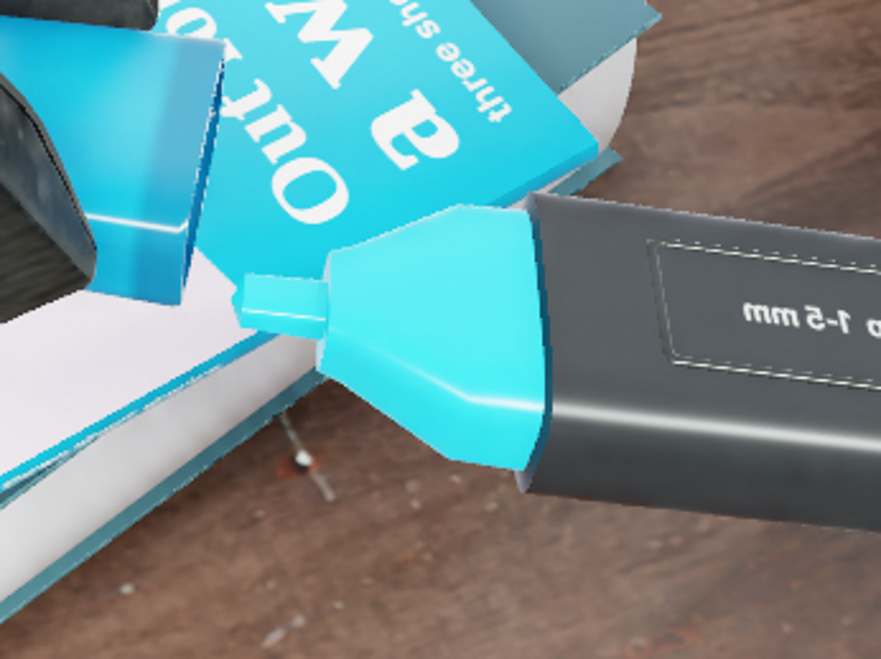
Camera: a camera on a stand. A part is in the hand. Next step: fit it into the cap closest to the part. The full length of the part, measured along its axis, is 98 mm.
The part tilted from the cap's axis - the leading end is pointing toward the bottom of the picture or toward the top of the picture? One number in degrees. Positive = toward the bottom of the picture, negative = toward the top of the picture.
1.0
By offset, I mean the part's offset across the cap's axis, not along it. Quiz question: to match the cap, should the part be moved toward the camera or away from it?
Away from it
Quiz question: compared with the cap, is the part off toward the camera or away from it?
Toward it
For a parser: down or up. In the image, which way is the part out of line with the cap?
down
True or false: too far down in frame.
True
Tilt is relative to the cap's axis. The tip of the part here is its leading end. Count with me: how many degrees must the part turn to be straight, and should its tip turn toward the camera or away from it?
5.5 degrees, away from the camera.
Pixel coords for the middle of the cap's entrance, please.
[204, 169]
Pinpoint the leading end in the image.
[230, 298]
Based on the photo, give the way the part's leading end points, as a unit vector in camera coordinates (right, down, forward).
[-0.99, -0.13, -0.07]
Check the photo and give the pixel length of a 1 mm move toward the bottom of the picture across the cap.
10.9
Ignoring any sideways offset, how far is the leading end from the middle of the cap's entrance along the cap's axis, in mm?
5 mm
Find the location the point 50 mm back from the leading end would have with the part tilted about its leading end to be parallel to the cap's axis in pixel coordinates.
[821, 386]
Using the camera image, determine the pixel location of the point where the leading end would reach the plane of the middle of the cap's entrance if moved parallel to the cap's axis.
[176, 290]
